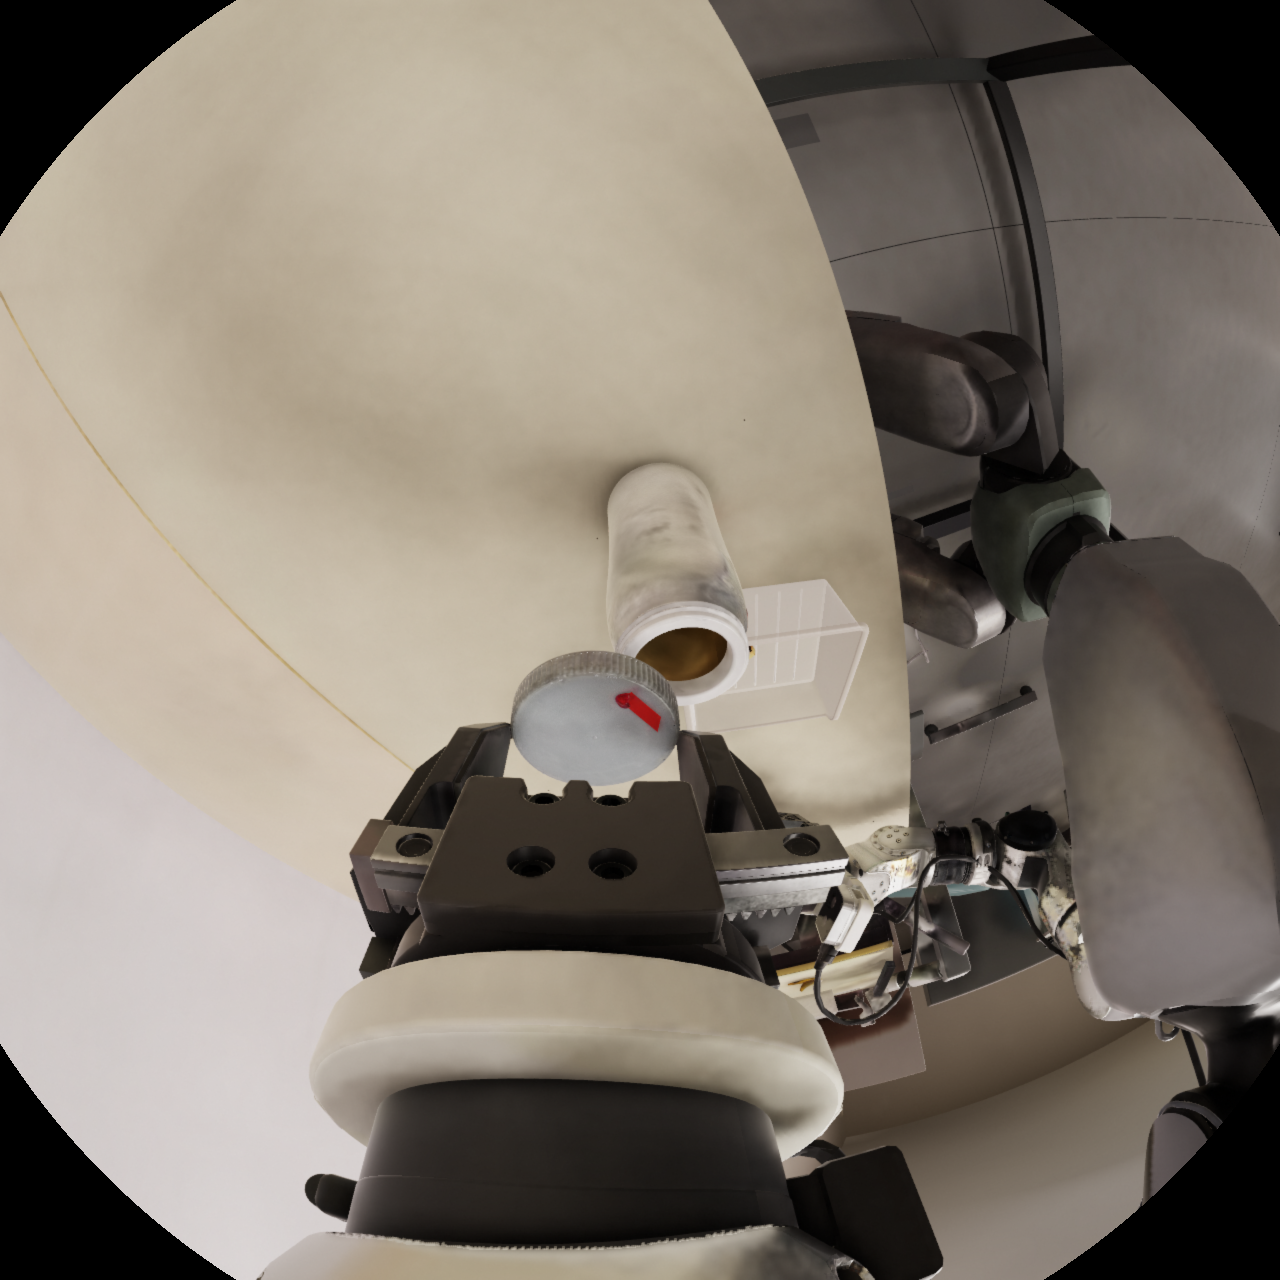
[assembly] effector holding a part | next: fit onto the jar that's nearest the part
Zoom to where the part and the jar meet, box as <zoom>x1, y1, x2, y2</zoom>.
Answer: <zoom>320, 480, 840, 1000</zoom>
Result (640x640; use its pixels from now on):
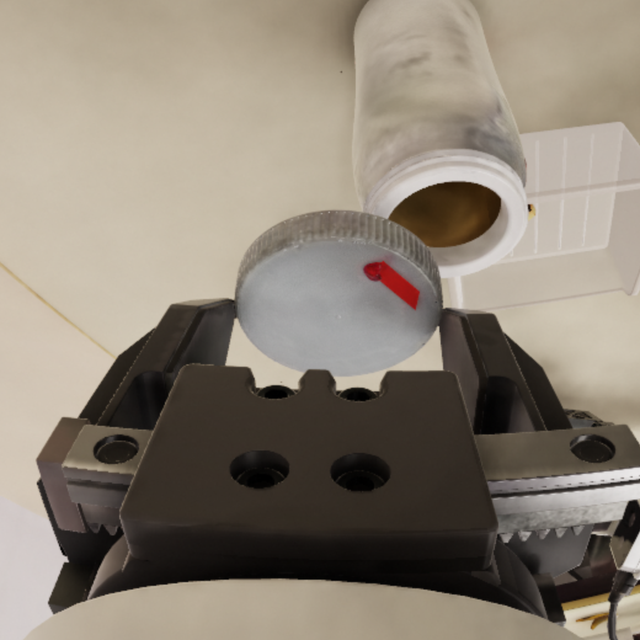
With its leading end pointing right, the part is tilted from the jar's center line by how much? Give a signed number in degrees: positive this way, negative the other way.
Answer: -1
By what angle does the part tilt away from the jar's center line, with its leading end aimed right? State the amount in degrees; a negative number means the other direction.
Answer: -1
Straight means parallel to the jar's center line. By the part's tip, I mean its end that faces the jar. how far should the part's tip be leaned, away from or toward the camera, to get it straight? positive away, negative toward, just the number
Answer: -6°
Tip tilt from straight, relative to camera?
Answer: 6° away from the camera.
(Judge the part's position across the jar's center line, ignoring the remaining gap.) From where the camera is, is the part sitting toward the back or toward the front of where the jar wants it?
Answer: front
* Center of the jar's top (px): x=447, y=228
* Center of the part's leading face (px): x=338, y=289
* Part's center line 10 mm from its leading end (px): x=338, y=318
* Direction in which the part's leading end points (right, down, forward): [-0.05, -0.60, 0.80]
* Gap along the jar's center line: 20.0 mm
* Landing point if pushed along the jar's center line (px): x=339, y=231
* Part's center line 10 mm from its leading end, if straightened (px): x=338, y=321
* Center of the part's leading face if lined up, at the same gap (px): x=455, y=285
